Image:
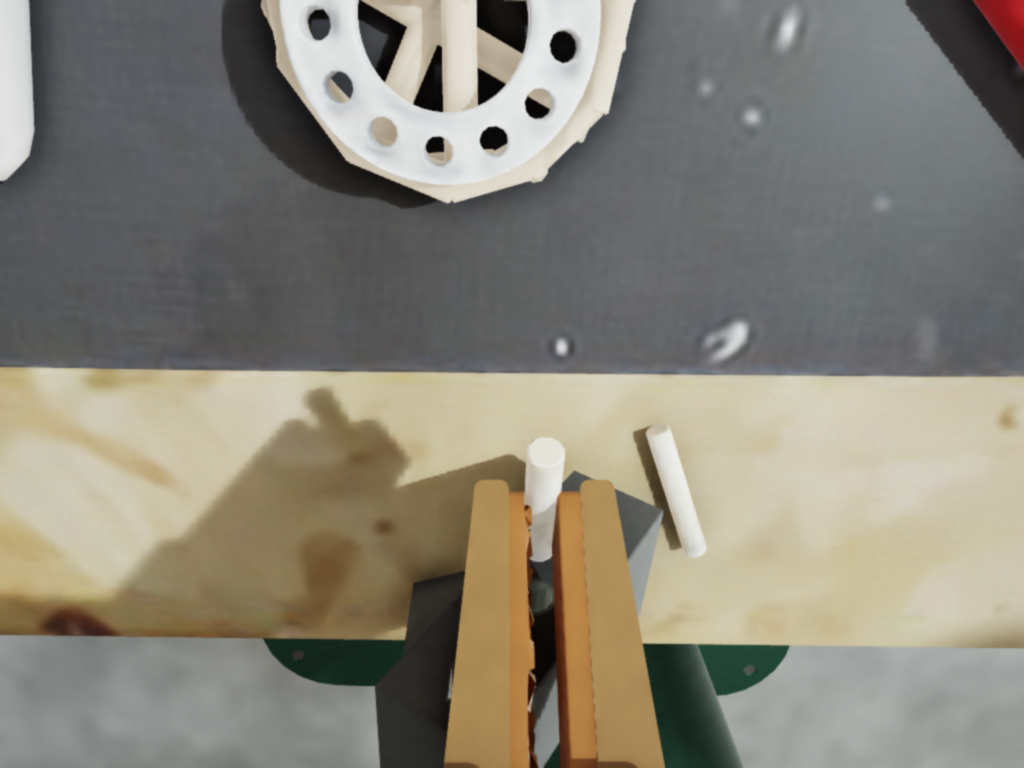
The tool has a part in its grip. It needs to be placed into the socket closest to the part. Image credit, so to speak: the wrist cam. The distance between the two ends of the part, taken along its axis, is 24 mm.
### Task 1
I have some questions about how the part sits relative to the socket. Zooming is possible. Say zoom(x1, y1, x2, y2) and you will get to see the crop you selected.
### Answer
zoom(360, 330, 740, 710)
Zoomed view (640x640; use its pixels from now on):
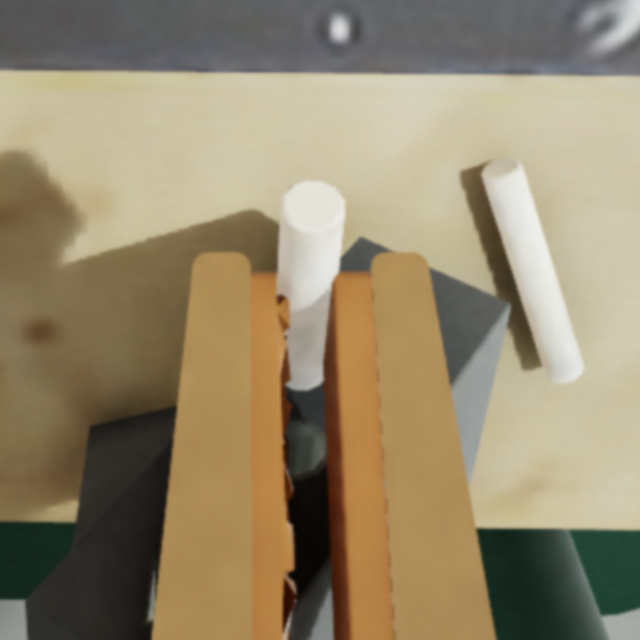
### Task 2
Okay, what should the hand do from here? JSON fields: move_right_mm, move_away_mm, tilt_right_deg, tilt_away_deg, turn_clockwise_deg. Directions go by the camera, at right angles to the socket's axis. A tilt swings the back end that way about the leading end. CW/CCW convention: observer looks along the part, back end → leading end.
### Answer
{"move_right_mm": -0.2, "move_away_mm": -2.8, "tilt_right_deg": 1, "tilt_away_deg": 15, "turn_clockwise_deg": 0}
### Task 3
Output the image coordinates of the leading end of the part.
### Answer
(300, 367)
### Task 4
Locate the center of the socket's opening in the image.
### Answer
(289, 447)
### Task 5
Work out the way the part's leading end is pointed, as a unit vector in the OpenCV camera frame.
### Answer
[-0.01, 0.66, 0.75]
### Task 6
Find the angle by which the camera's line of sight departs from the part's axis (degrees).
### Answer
29
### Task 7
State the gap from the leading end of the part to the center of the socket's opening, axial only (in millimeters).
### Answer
7.0
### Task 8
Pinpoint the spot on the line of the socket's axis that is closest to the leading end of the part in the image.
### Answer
(295, 391)
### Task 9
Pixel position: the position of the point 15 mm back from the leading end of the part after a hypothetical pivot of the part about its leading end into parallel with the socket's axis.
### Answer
(315, 233)
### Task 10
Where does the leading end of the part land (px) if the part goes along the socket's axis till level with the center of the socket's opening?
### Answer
(294, 423)
